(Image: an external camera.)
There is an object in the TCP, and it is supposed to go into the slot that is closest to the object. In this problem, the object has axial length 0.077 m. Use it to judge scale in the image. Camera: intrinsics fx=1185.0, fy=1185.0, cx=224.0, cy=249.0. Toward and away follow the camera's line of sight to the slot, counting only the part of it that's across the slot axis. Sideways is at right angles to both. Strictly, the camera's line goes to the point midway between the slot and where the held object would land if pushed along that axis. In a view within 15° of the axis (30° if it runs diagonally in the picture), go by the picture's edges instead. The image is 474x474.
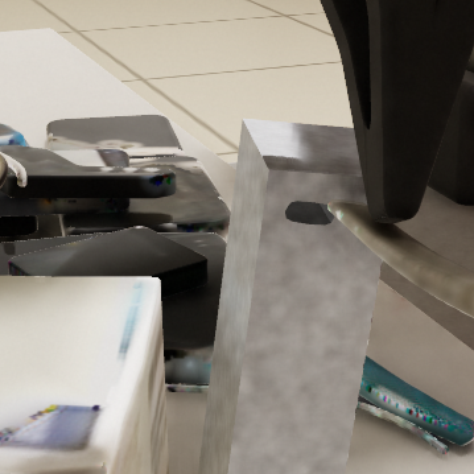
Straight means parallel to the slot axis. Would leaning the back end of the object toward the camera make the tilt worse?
Yes

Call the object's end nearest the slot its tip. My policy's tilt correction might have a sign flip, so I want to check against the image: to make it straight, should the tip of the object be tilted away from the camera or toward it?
The tip should be tilted toward the camera.

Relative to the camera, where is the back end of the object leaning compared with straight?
Toward the camera

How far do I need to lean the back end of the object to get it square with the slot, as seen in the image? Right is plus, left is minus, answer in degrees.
-8°

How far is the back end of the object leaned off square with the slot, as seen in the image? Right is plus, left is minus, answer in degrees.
8°

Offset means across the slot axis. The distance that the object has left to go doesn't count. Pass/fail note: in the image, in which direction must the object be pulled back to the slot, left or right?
Left

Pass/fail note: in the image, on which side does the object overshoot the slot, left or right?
Right
